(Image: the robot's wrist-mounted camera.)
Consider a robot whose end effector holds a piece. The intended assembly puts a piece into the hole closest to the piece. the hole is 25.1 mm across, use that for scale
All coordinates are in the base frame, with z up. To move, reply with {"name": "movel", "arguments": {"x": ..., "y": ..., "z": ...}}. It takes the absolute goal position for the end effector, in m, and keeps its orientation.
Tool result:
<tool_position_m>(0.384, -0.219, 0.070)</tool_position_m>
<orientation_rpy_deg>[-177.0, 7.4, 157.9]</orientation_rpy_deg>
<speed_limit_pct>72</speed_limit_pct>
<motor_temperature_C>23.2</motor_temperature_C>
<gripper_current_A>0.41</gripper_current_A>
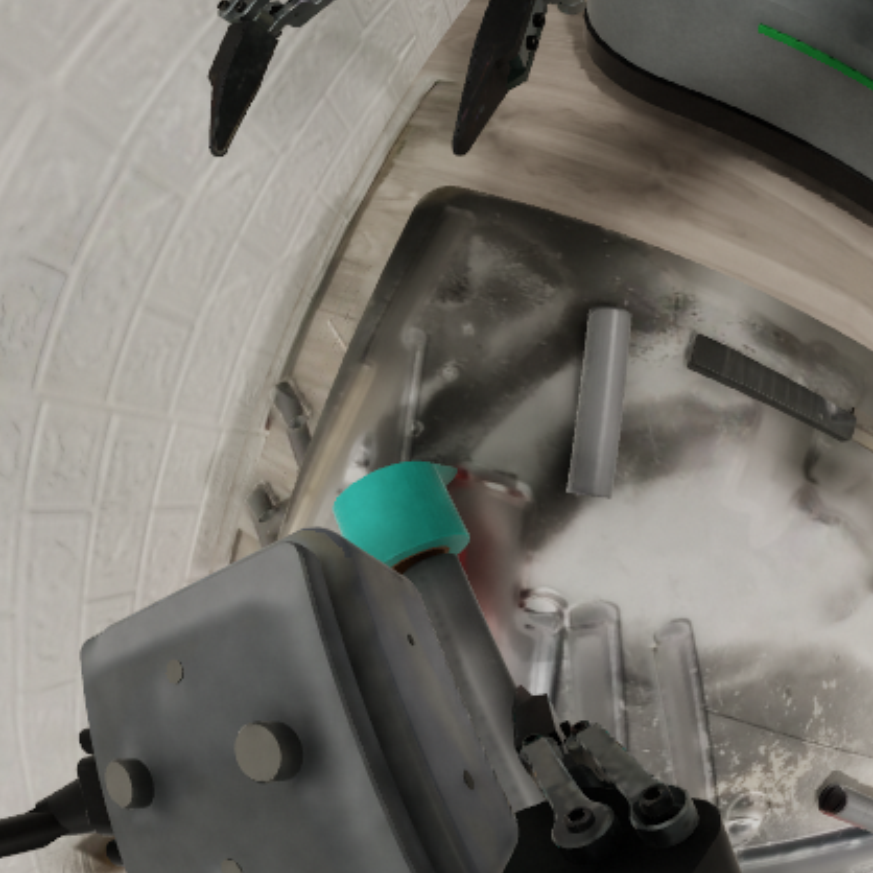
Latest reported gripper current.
0.41 A
